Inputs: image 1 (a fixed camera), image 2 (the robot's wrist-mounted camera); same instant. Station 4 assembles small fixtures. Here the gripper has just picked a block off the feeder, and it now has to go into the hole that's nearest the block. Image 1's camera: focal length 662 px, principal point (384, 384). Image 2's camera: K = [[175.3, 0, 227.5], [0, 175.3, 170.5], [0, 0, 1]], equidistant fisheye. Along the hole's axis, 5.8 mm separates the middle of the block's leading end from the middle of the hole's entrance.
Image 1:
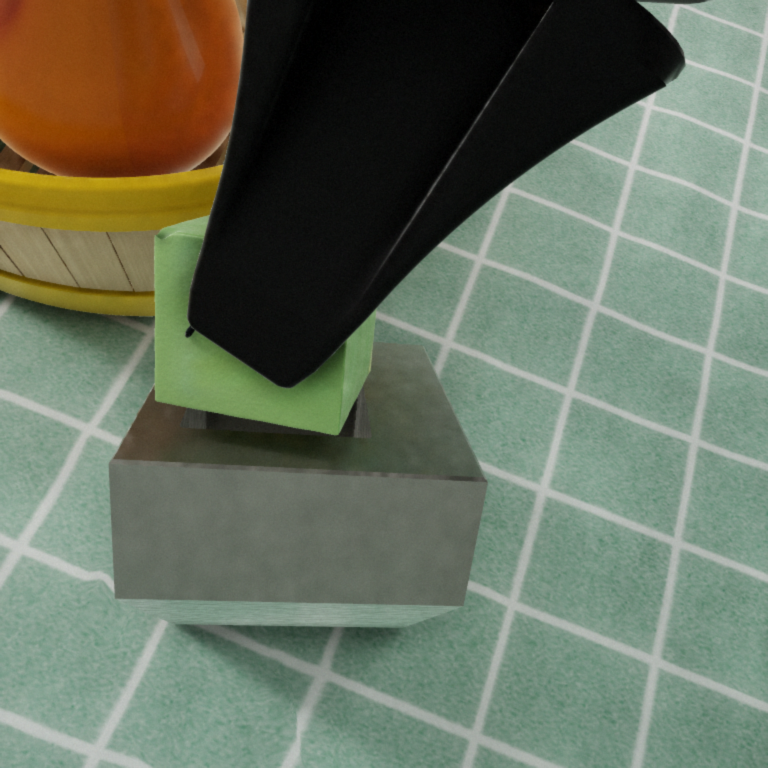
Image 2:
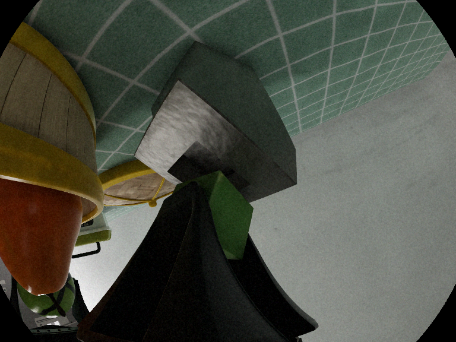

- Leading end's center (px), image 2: (214, 195)
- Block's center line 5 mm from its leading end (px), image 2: (212, 202)
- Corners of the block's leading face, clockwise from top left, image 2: (176, 182), (220, 168), (254, 208), (210, 213)
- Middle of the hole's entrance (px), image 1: (281, 394)
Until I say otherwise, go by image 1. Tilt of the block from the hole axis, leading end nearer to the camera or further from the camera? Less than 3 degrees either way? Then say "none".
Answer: none
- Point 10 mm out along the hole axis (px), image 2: (199, 191)
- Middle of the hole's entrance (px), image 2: (205, 177)
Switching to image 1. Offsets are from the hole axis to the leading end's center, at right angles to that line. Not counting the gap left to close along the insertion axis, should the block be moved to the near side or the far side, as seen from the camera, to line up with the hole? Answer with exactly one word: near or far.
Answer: far
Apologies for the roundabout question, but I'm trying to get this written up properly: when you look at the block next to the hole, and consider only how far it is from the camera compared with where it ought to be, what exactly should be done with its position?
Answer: Move it farther from the camera
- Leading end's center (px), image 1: (273, 388)
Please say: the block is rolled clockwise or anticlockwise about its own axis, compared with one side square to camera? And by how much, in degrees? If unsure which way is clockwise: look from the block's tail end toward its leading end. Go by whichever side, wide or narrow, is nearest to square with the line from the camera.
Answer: 15.5 degrees clockwise
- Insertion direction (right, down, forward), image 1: [-0.11, 0.92, 0.37]
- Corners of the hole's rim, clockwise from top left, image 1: (207, 358), (360, 369), (373, 438), (178, 427)
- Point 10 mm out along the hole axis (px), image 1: (284, 352)
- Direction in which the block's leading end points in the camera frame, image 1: [-0.12, 0.93, 0.35]
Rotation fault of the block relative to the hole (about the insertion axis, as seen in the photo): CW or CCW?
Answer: CW
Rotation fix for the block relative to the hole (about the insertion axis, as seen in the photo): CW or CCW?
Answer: CCW
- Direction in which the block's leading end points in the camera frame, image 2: [0.25, -0.71, 0.65]
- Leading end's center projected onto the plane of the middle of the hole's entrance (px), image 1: (272, 414)
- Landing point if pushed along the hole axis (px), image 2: (217, 187)
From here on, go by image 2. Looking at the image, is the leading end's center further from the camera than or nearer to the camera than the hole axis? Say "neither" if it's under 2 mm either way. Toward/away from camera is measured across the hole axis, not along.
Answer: Further
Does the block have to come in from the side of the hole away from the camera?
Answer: Yes
